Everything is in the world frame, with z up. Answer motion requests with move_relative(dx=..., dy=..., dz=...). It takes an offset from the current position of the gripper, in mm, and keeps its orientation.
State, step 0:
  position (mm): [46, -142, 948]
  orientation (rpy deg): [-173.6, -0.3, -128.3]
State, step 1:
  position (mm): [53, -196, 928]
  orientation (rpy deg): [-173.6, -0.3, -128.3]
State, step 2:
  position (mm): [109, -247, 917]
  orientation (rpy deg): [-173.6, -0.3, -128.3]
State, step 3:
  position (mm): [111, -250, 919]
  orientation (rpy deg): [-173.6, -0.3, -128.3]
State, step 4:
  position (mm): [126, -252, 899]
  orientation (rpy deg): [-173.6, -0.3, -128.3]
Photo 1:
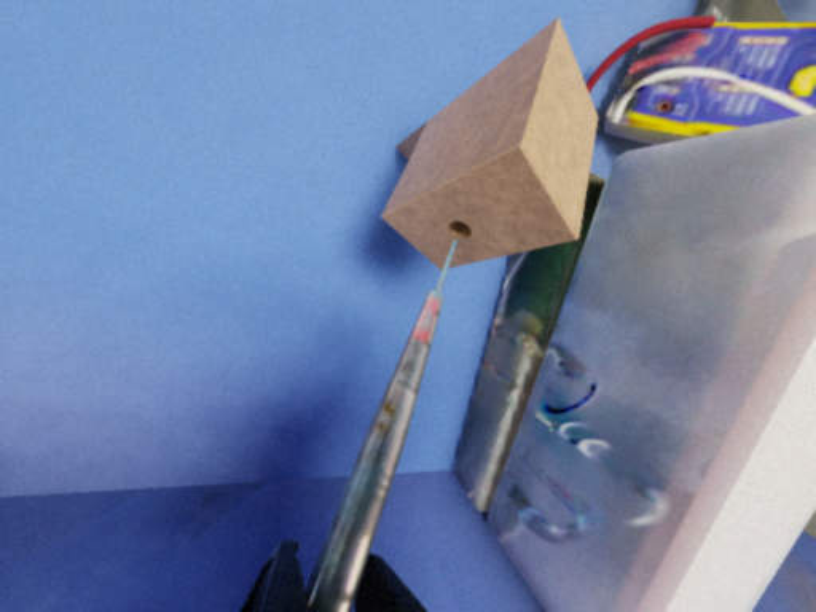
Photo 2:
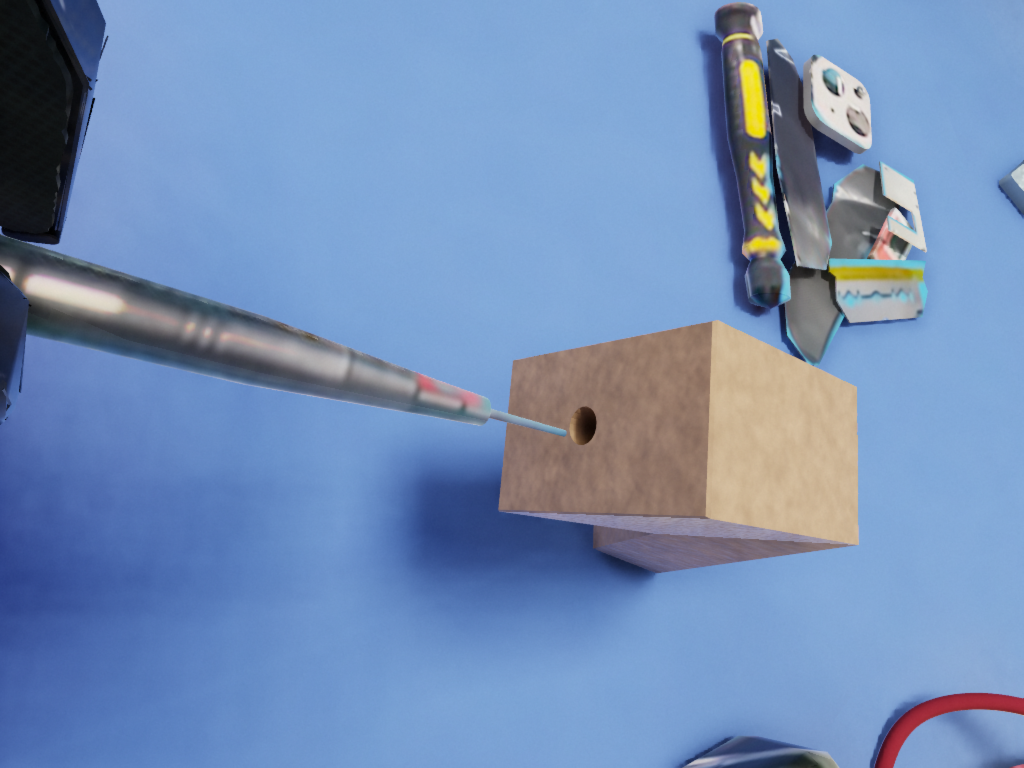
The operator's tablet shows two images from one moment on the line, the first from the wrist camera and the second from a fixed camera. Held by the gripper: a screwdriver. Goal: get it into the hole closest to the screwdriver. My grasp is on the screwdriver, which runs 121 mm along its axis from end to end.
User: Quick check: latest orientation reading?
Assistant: [-173.6, -0.3, -128.3]
